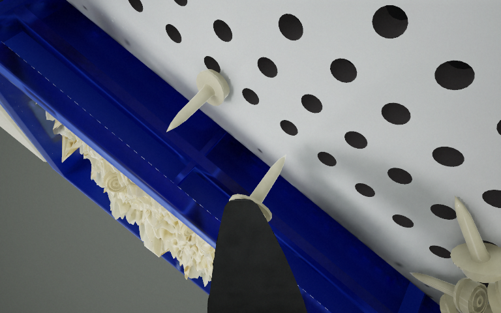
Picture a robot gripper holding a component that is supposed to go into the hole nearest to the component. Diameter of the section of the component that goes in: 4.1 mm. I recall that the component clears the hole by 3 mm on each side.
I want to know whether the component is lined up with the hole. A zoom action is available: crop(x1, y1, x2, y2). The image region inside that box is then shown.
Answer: crop(240, 110, 360, 230)
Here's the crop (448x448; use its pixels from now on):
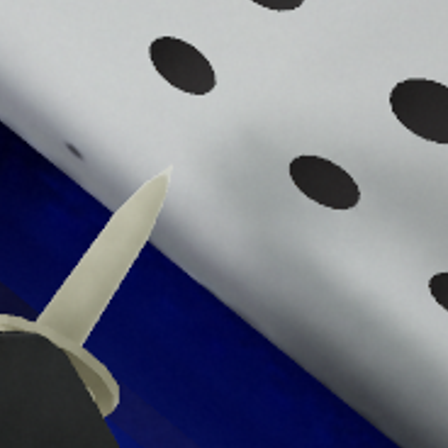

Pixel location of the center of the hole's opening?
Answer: (182, 66)

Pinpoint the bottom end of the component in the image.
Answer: (173, 163)

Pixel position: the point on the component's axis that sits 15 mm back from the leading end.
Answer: (114, 250)

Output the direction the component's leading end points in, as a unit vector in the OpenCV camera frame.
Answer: [0.52, -0.71, 0.48]

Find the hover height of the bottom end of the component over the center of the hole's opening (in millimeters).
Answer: 13

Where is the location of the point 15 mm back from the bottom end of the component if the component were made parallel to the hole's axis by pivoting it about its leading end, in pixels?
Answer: (110, 249)

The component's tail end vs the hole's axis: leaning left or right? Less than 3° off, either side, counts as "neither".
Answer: neither

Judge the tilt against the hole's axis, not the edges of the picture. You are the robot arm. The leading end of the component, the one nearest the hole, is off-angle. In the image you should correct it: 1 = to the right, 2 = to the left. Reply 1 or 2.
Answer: 1

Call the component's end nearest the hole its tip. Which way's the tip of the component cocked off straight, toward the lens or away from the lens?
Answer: Away

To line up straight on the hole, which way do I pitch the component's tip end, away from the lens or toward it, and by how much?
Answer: Toward the lens, 2°
